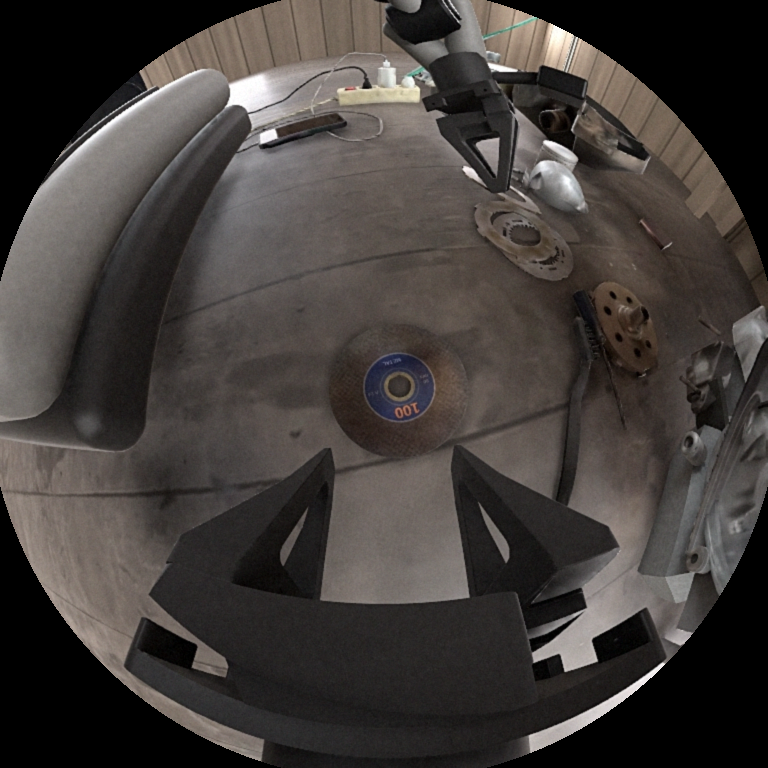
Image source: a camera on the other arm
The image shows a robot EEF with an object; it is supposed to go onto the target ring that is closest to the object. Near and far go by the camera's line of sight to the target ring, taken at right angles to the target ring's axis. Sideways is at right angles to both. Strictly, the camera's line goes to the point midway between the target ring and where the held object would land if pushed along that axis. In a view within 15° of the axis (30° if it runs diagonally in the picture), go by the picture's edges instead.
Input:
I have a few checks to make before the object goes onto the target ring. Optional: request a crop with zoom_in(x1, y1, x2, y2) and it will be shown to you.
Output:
zoom_in(370, 70, 580, 280)
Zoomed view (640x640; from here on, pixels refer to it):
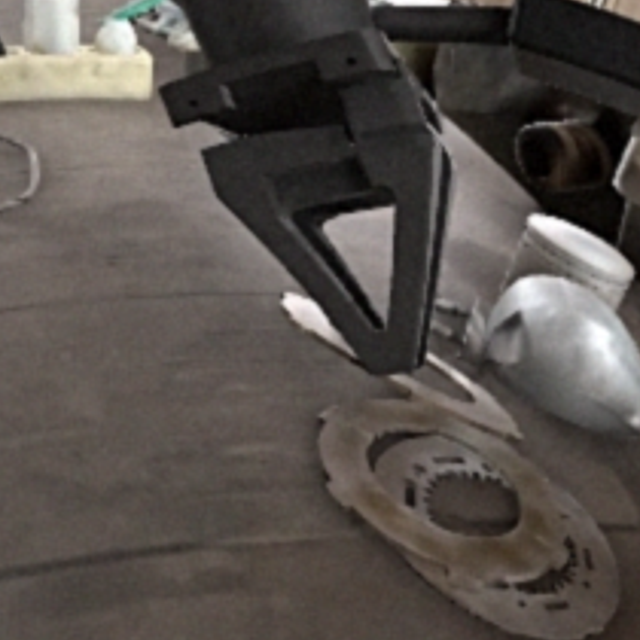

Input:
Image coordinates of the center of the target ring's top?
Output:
(447, 477)

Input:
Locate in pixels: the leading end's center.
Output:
(400, 363)

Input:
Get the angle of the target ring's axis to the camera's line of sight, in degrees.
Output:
55.8°

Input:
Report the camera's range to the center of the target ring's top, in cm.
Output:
32.5 cm

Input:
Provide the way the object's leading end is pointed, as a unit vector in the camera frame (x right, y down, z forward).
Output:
[-0.25, 0.48, 0.84]

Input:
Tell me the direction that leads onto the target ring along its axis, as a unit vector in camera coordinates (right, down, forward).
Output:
[0.02, 0.28, 0.96]

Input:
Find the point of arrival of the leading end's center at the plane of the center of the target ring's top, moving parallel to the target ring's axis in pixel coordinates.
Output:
(385, 406)

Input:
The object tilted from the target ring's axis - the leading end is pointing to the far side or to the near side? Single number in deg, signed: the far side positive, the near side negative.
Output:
-18.7

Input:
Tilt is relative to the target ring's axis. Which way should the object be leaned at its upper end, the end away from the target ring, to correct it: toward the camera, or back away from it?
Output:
Toward the camera

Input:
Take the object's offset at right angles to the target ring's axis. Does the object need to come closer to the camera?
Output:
Yes.

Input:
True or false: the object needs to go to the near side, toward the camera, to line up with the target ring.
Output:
True

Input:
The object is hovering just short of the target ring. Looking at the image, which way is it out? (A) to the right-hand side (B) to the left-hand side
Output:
B

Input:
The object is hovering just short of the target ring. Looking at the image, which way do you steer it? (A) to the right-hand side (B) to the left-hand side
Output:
A
